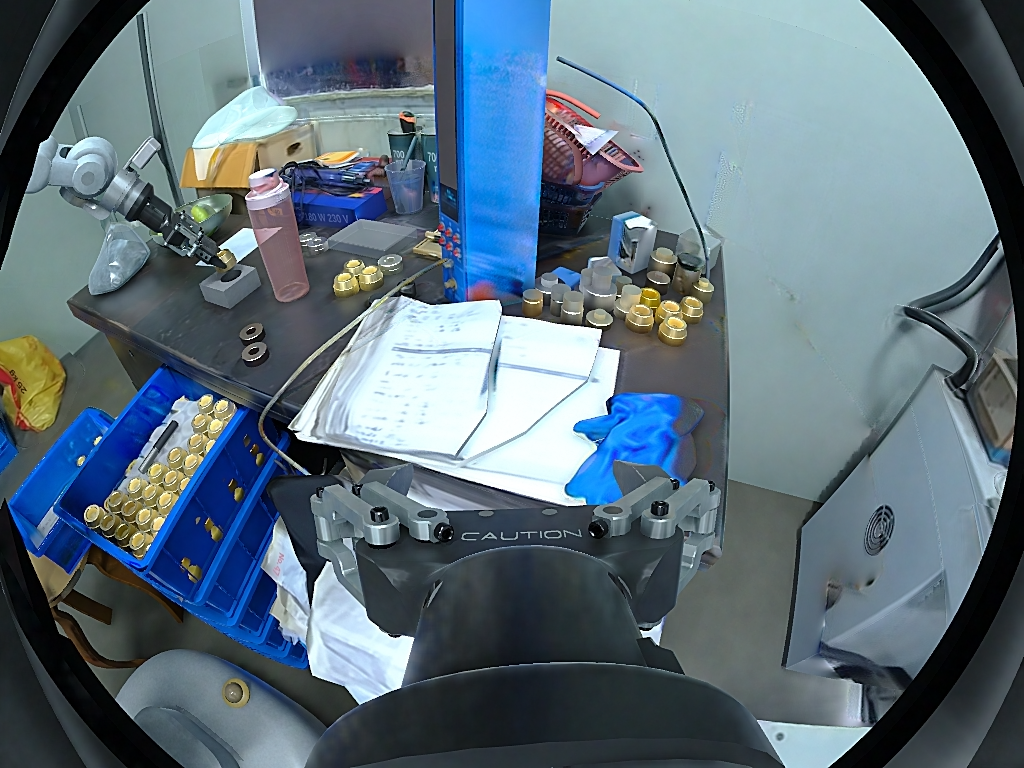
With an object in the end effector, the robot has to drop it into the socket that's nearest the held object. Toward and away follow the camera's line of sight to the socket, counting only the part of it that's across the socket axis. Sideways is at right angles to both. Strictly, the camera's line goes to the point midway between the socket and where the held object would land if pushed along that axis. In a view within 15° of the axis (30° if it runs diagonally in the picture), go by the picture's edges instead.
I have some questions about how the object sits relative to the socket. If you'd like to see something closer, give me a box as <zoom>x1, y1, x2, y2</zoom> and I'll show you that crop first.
<zoom>170, 220, 270, 320</zoom>
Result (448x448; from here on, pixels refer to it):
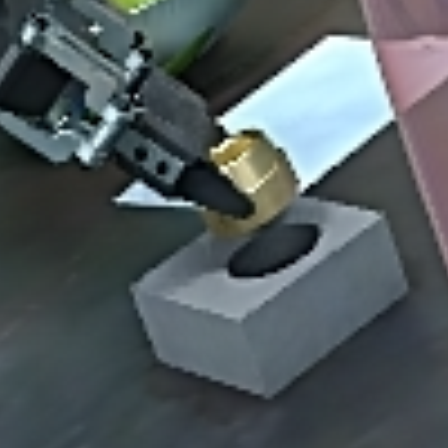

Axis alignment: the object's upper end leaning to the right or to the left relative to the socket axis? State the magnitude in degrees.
Left, 9°

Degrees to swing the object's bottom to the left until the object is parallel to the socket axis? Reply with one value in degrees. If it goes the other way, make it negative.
9

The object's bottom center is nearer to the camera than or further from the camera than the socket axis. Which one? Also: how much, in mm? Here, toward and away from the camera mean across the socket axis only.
Hard to tell from this view: probably between 8 mm nearer and 11 mm further. A closer look or another angle would help.
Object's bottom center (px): (256, 208)
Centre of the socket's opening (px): (273, 250)
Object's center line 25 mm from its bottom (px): (228, 156)
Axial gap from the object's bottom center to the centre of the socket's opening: 18 mm
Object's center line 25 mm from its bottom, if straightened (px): (237, 152)
